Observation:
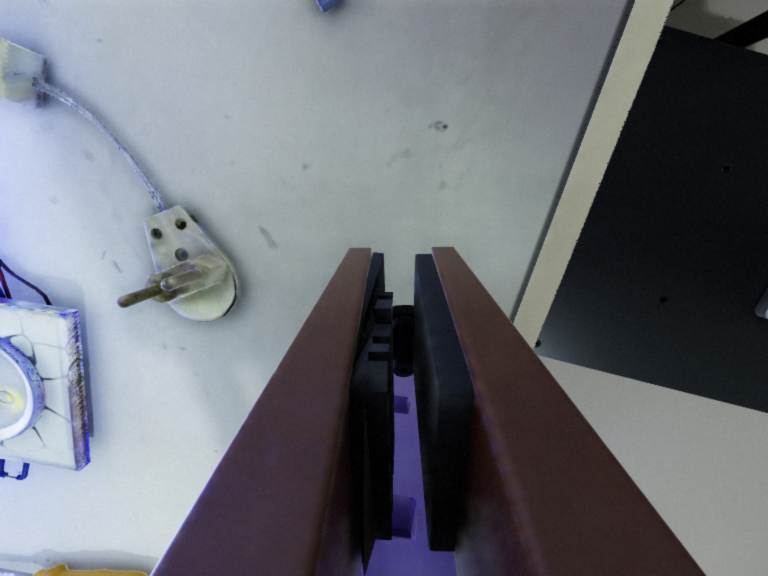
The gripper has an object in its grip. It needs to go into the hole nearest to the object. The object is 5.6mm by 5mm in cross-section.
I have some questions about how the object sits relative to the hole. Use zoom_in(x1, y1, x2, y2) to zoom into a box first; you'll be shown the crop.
zoom_in(220, 226, 570, 576)
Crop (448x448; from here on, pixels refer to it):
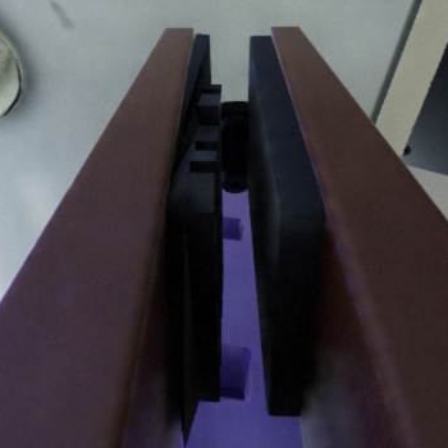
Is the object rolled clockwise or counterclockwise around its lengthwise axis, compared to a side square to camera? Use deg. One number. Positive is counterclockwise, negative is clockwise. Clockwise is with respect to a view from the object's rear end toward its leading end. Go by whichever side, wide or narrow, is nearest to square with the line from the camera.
4
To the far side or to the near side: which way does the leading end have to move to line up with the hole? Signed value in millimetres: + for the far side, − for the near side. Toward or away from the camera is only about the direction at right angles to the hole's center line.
-5.2
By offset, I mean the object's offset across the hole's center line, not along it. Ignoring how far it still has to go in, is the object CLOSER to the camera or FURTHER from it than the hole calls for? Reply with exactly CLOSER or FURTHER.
FURTHER
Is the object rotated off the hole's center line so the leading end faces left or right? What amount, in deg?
right, 4 degrees
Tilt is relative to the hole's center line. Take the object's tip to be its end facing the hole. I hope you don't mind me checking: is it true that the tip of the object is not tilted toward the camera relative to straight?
Yes
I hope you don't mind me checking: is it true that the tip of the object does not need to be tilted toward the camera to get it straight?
No
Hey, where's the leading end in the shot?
(234, 182)
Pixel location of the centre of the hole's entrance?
(222, 368)
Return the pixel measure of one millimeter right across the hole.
5.5
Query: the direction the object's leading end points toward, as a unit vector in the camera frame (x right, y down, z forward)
[0.02, 0.78, 0.62]
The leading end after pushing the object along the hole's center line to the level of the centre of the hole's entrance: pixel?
(211, 341)
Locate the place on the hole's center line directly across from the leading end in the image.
(249, 200)
